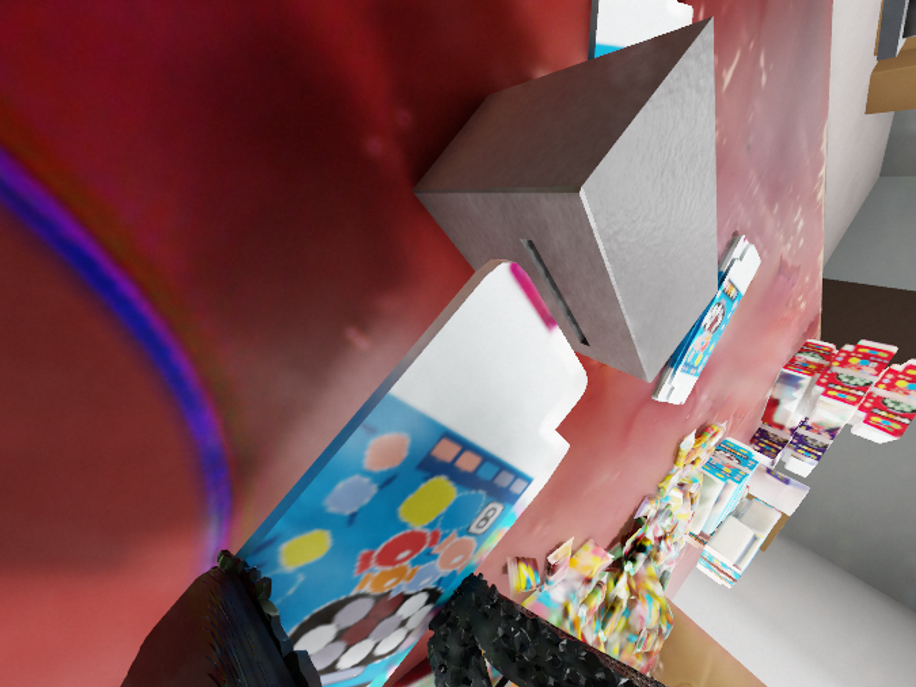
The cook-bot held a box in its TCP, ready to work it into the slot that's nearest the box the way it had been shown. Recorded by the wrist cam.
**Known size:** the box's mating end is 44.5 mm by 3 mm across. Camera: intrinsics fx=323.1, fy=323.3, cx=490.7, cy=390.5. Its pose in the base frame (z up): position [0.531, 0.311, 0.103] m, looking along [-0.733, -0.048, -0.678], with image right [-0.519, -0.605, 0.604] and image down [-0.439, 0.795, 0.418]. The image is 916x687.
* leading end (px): (556, 328)
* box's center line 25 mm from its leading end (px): (478, 423)
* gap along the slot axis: 15.8 mm
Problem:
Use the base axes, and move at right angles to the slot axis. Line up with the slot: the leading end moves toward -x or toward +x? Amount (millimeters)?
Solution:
17.8 mm -x
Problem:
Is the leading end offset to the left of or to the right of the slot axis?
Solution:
right
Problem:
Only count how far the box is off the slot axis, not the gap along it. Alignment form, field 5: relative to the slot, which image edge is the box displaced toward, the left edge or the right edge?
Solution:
Right edge
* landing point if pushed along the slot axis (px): (601, 268)
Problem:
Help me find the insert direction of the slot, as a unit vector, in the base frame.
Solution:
[0.00, -1.00, 0.00]
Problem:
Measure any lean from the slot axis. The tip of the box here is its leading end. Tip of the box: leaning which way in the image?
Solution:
Right
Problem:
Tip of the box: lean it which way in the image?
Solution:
Left
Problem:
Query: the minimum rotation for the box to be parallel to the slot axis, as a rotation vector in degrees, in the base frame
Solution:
[3, 0, 1]
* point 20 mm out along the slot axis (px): (519, 356)
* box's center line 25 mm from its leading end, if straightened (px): (482, 426)
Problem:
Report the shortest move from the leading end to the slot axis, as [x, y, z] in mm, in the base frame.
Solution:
[-17.8, 0.0, -19.9]
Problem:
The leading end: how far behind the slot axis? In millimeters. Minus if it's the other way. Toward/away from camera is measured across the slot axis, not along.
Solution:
-26.6
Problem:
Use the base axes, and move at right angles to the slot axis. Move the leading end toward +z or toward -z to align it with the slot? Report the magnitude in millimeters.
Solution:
19.9 mm -z
